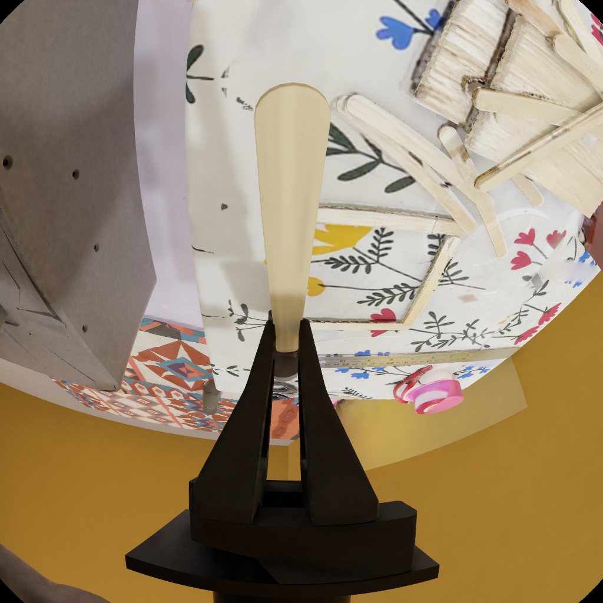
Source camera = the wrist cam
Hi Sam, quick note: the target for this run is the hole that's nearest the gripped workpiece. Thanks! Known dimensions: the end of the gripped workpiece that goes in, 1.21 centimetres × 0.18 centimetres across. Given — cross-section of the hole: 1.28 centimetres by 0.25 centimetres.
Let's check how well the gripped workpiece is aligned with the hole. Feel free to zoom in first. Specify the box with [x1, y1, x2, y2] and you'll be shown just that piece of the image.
[230, 270, 330, 370]
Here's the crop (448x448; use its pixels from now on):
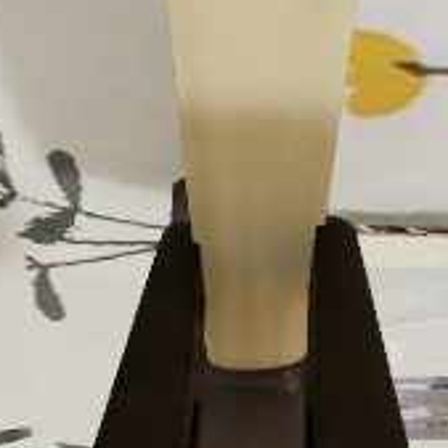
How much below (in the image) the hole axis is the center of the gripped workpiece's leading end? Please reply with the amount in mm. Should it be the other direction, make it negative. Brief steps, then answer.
Leading end at [256, 363], hole at [236, 376]
Gap along the axis ≈ 1.5 mm
Pushed straight in, it lands at [256, 364]
Its miss has a component of 12.2 px up in the image
Scale that way ≈ 7.82 px/mm
Offset = 12.2 / 7.82 = 1.6 mm
Final answer: -1.6
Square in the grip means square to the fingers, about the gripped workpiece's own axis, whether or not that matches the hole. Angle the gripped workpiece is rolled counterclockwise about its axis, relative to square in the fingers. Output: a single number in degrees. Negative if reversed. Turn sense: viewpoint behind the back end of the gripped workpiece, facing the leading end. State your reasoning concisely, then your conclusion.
Across its leading end, its midline runs from [224, 365] to [288, 360]
Square in the fingers, that would run from [224, 361] to [289, 364]
So it's rolled about 6° counterclockwise
Final answer: 6
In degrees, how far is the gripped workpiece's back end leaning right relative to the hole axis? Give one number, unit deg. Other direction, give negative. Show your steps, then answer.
Leading end at [256, 363]
50 mm back along its center line: [257, 212]
If it were straight, that would be at [255, 275]
The difference has a component of 0.9 px right
At about 11.45 px/mm, that's 0.9 / 11.45 = 0.1 mm
Its back end leans asin(0.1 / 50) = 0° that way
Final answer: 0
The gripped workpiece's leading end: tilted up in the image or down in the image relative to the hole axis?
down
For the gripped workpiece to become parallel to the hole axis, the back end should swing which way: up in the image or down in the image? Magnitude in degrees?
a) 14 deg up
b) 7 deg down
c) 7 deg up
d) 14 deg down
b
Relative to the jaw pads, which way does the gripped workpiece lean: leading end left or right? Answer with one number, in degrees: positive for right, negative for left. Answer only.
0
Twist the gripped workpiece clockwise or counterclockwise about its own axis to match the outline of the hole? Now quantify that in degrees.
clockwise, 7 deg
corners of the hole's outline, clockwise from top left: [186, 364], [287, 369], [287, 389], [185, 384]
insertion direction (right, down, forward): [-0.05, 0.32, 0.95]
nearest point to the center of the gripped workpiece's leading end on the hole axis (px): [236, 375]
